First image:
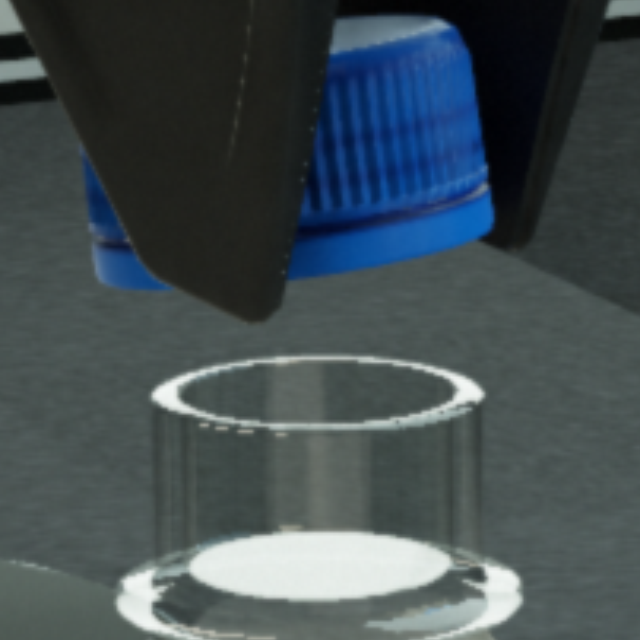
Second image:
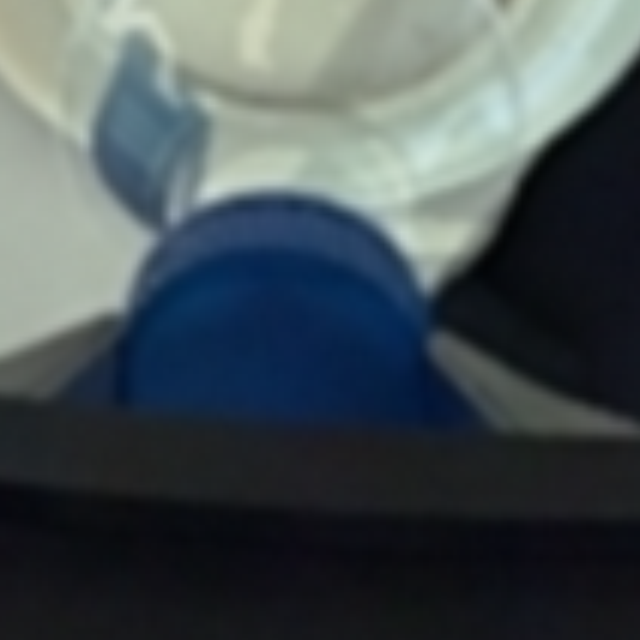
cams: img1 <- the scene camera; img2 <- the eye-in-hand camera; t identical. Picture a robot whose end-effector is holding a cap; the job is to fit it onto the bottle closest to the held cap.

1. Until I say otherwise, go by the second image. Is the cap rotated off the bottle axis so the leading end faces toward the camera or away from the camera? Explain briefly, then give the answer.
Leading end at (277,325)
10 mm back along its center line: (272,369)
If it were straight, that would be at (273,381)
The difference has a component of 11.2 px toward the camera
At about 7.83 px/mm, that's 11.2 / 7.83 = 1.4 mm
Its back end leans asin(1.4 / 10) = 8° that way, so its leading end points away from the camera
Final answer: away
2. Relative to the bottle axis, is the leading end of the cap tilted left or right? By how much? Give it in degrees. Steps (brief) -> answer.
Leading end at (277,325)
10 mm back along its center line: (272,369)
If it were straight, that would be at (273,381)
The difference has a component of 1.4 px left
At about 10.06 px/mm, that's 1.4 / 10.06 = 0.1 mm
Its back end leans asin(0.1 / 10) = 1° that way, so its leading end points right
Final answer: right, 1°
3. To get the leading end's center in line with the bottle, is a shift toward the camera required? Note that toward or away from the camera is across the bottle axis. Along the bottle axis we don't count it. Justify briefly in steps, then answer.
The second image: leading end at (277,325), bottle at (277,285)
The first image: leading end at (295,251), bottle at (317,391)
Let g be the gap along the axis, d the offset away from the second image's camera, and s the offset to the right in the second image
s ≈ 0.3 mm
In the second image it looks 4.3 mm out along the axis: 0.55 g + 0.83 d = 4.3
In the first image it looks 11.1 mm out along the axis: 0.97 g - 0.14 d + 0.18 s = 11.1
Solving: g = 11.1 mm, d = -2.2 mm
Final answer: no
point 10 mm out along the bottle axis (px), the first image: (315,268)
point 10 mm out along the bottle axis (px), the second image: (274,336)
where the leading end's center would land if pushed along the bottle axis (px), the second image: (281,269)
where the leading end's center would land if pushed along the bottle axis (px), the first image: (297,387)
